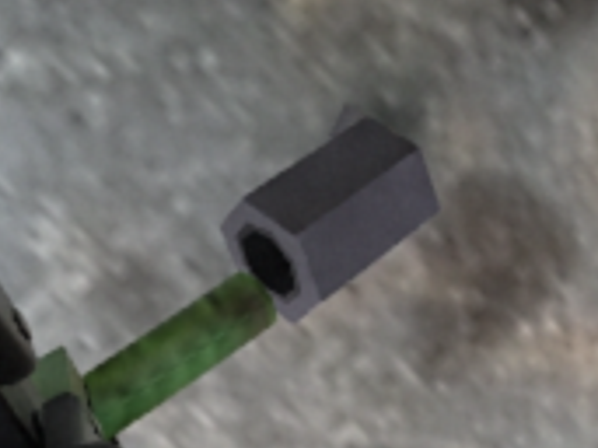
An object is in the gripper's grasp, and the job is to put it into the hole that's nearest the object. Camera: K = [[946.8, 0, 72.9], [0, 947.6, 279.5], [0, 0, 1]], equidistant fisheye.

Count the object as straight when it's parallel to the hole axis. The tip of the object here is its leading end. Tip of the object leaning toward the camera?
Yes

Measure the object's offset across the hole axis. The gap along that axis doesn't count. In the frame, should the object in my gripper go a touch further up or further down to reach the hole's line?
up

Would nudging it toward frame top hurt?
No

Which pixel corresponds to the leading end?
(259,295)

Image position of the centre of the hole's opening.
(267,263)

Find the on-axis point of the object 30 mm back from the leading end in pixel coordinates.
(133,382)

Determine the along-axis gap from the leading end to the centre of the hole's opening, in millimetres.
5.6 mm

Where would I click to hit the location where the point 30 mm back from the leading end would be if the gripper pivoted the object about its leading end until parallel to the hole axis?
(137,382)

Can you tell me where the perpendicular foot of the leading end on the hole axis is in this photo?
(247,278)

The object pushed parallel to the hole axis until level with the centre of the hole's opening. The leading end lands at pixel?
(280,281)

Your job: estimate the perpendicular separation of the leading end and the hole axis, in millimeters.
4.1 mm
